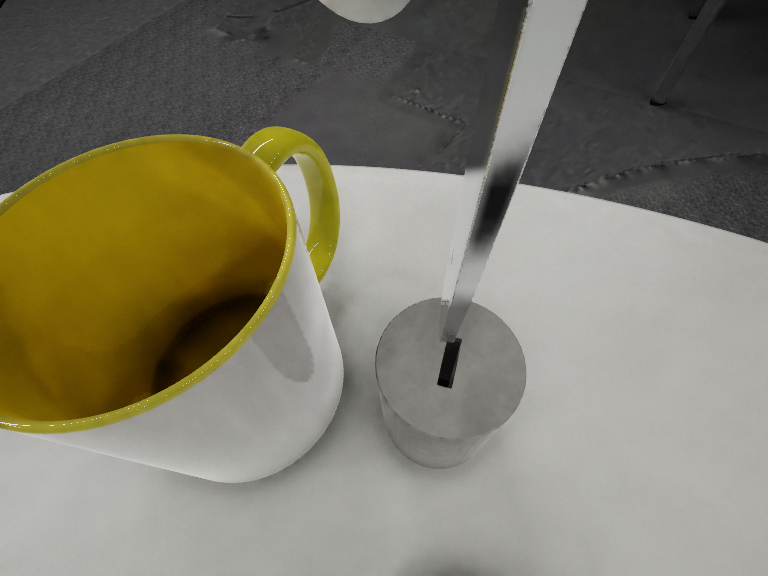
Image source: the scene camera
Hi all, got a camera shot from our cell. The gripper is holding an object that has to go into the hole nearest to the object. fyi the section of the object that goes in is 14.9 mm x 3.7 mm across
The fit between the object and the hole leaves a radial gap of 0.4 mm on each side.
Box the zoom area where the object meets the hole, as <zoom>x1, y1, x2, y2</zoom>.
<zoom>280, 150, 630, 500</zoom>
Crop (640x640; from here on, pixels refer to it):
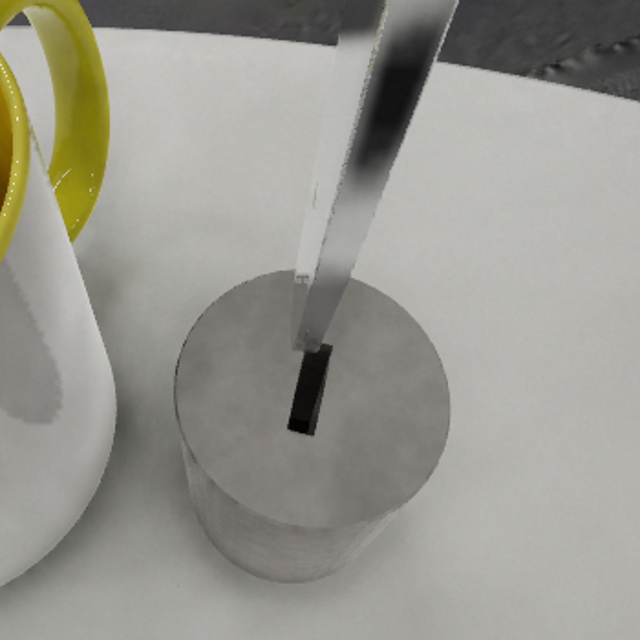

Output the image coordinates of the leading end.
[303, 320]

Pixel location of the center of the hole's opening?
[310, 386]

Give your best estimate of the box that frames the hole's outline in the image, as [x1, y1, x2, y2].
[286, 339, 333, 436]

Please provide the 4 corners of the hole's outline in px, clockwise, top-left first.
[306, 339], [333, 345], [314, 436], [286, 429]

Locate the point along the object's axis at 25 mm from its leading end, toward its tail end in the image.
[322, 249]

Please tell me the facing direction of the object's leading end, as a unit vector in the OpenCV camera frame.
[0.06, 0.40, 0.91]

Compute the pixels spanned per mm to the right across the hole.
6.5

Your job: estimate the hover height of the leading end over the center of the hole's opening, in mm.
14.2

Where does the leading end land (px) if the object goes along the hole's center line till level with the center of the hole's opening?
[295, 358]

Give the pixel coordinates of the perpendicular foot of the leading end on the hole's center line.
[320, 349]

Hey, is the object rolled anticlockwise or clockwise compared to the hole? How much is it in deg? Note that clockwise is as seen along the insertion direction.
11 deg anticlockwise

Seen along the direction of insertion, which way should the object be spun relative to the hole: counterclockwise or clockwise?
It should be spun clockwise.

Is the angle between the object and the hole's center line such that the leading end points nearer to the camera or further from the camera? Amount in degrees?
7 deg further

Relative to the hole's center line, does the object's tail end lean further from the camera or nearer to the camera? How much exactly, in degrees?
7 deg nearer

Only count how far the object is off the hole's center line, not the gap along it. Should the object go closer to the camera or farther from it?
Closer

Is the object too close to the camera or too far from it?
Too far

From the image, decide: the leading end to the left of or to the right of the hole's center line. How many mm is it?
3.3 mm left

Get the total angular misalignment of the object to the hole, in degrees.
7
